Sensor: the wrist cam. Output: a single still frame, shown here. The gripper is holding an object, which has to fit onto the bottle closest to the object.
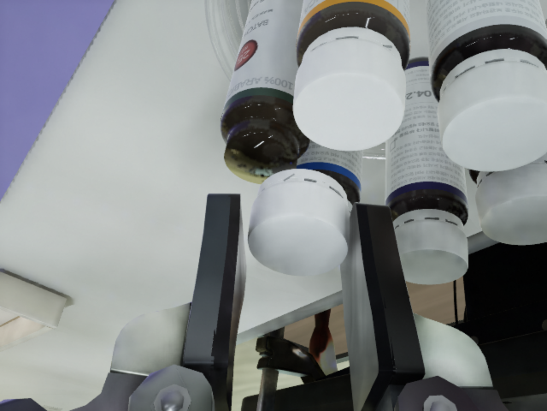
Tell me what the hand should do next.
Tilt the object's tail end 8 degrees away from the camera, pivoting on its leading end. Move the object 11.2 mm left and 4.3 mm away from the camera. Then push it straight on.
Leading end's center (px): [301, 201]
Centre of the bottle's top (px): [260, 162]
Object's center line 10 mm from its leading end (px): [298, 235]
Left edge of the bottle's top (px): [223, 156]
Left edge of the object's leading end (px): [256, 194]
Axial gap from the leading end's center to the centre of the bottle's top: 12.5 mm
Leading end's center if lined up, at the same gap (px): [252, 203]
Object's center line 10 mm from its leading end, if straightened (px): [297, 238]
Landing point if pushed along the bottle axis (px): [307, 158]
